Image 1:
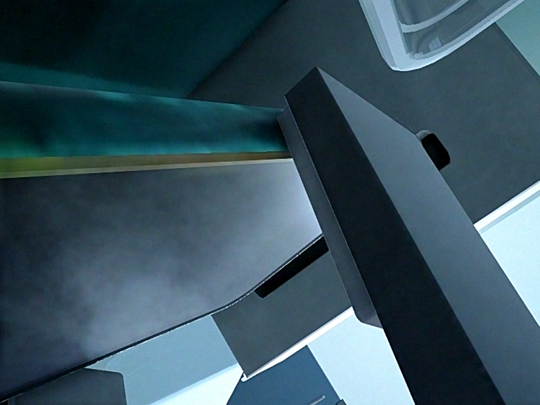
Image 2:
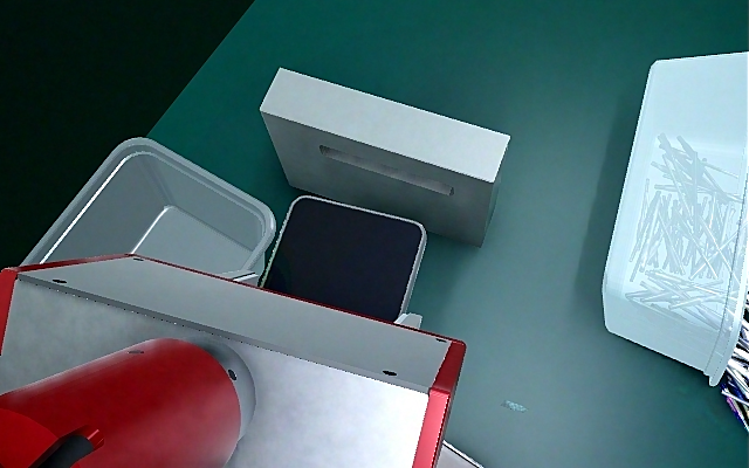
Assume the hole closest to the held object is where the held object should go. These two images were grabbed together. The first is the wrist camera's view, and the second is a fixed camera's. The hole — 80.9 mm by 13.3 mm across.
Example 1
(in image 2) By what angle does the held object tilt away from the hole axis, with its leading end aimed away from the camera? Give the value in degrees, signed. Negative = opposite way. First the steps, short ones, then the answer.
If it were straight, the held object would be seen about 70° from end-on
It's seen about 66° from end-on
Its back end leans 70 - 66 = 4° towards the camera, so its leading end points away from the camera
Answer: 4
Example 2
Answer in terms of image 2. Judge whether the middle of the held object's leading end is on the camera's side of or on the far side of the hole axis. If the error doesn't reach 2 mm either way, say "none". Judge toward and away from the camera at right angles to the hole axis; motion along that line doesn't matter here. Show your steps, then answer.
Image 2: leading end at (362, 210), hole at (385, 170)
Image 1: leading end at (316, 220), hole at (338, 218)
Let g be the gap along the axis, d the offset away from image 2's camera, and s the offset to the right in image 2
s ≈ -3.6 mm
In image 2 it looks 25.1 mm out along the axis: 0.92 g + 0.4 d = 25.1
In image 1 it looks 0.1 mm across the axis (down is positive): -0.95 d + 0.32 s = 0.1
Solving: g = 27.9 mm, d = -1.3 mm
Answer: none
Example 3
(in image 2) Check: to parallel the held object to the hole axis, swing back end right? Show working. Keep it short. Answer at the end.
Leading end at (362, 210)
50 mm back along its center line: (334, 292)
If it were straight, that would be at (327, 291)
The difference has a component of 6.5 px right
At about 1.89 px/mm, that's 6.5 / 1.89 = 3.4 mm
Its back end leans asin(3.4 / 50) = 4° that way, so its leading end points left
Answer: no
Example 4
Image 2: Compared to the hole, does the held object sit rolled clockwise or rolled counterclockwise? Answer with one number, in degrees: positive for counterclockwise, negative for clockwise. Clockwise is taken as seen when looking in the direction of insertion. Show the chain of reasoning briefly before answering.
Across its leading end, its midline runs from (303, 196) to (422, 224)
Matched to the hole, that would run from (303, 195) to (422, 225)
So it's rolled about 1° counterclockwise
Answer: 1
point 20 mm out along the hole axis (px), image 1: (315, 219)
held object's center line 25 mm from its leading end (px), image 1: (274, 230)
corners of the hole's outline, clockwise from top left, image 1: (240, 268), (428, 125), (453, 159), (260, 300)
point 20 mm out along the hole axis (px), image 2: (373, 201)
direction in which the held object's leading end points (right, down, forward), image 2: [0.28, -0.88, 0.38]
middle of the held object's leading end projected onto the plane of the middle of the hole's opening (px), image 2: (380, 167)
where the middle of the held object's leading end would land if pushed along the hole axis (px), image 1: (349, 218)
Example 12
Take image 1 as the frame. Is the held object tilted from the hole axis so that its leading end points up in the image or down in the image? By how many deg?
5 degrees up
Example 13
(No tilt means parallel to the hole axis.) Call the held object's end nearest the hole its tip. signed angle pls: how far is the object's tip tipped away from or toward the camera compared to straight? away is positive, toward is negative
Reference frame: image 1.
-3°
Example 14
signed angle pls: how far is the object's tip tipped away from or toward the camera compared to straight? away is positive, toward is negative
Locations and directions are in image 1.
-3°
